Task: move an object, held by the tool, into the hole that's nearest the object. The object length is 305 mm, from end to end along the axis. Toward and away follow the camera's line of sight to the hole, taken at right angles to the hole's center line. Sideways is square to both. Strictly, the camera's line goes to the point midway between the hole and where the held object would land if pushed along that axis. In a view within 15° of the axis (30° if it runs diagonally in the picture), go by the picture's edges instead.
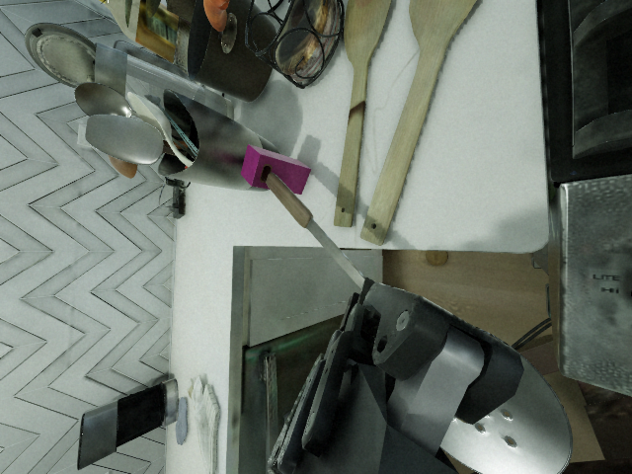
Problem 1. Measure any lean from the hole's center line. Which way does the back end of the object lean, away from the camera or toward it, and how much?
Away from the camera, 4 degrees.
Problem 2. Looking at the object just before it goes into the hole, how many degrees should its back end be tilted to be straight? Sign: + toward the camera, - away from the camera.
+4°
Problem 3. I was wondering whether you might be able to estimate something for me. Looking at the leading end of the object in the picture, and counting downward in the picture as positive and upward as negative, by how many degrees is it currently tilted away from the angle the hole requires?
-3°
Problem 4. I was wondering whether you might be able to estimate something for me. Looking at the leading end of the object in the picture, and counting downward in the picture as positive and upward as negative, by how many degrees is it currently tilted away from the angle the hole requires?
-3°
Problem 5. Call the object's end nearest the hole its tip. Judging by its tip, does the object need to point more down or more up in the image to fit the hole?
down
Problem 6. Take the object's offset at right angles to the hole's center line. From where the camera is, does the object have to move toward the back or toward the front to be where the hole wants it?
front
